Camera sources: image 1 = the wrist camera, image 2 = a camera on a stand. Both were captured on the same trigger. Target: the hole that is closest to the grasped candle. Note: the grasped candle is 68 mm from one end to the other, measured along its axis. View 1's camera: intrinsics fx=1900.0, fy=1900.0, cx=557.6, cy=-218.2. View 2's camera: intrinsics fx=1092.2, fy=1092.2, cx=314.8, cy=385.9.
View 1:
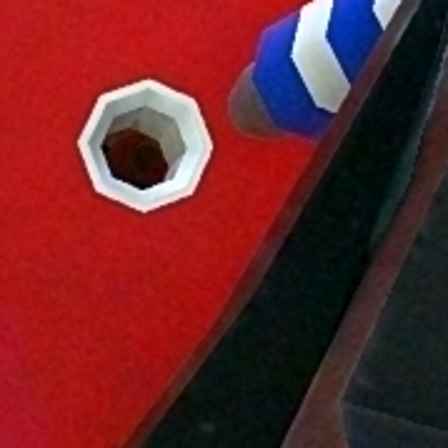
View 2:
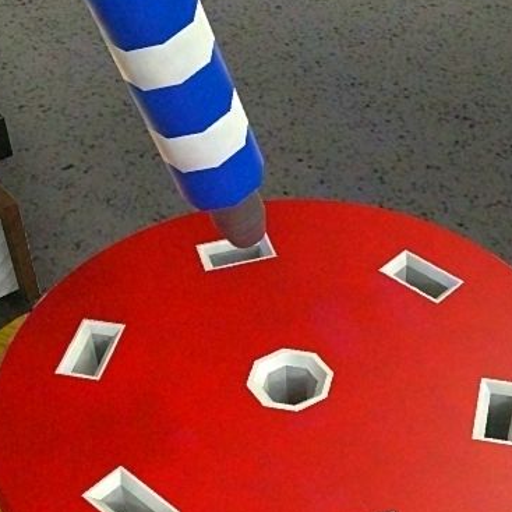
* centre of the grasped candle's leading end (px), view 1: (252, 109)
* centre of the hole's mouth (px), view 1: (146, 144)
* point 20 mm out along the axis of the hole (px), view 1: (181, 100)
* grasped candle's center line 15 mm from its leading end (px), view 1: (329, 67)
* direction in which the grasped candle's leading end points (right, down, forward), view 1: [-0.60, 0.39, 0.70]
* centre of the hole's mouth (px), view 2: (289, 378)
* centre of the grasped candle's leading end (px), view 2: (248, 235)
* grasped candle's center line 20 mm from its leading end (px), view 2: (203, 135)
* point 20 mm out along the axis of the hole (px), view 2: (286, 291)
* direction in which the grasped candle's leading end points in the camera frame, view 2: [0.27, 0.59, 0.76]
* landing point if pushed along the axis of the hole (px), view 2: (256, 370)
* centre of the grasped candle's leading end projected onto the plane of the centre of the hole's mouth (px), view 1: (192, 173)

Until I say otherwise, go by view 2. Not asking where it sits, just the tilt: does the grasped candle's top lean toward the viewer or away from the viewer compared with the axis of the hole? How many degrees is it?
4.3° toward

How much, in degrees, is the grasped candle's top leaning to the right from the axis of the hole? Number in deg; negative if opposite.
-15.3

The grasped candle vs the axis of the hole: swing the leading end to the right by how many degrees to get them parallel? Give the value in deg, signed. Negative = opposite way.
-15.3

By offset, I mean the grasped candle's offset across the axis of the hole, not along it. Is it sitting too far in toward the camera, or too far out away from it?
Too far out away from it
